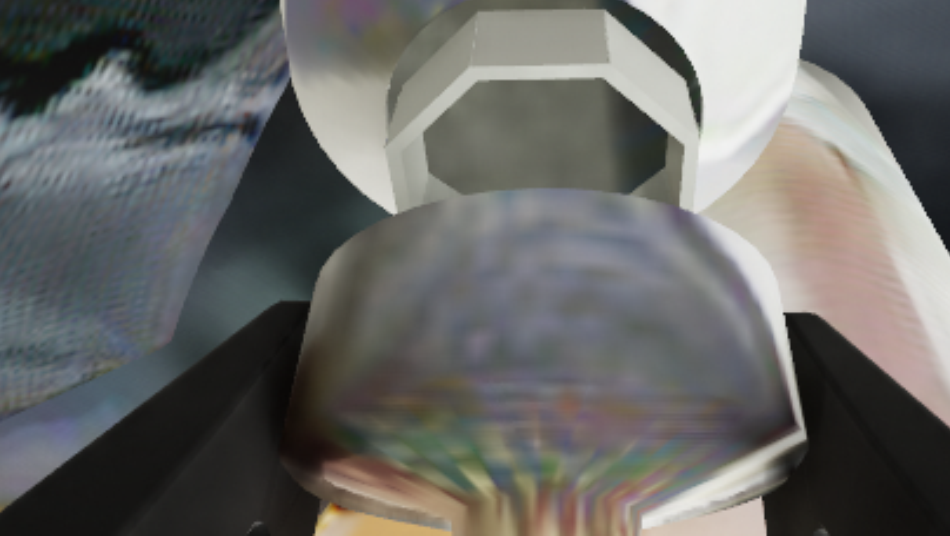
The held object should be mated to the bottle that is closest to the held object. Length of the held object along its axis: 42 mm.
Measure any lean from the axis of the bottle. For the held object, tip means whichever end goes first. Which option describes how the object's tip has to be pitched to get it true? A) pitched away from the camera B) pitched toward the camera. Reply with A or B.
A
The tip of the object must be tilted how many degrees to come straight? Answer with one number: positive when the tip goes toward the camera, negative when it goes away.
-14°
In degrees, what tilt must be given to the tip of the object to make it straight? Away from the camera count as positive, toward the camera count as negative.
+14°
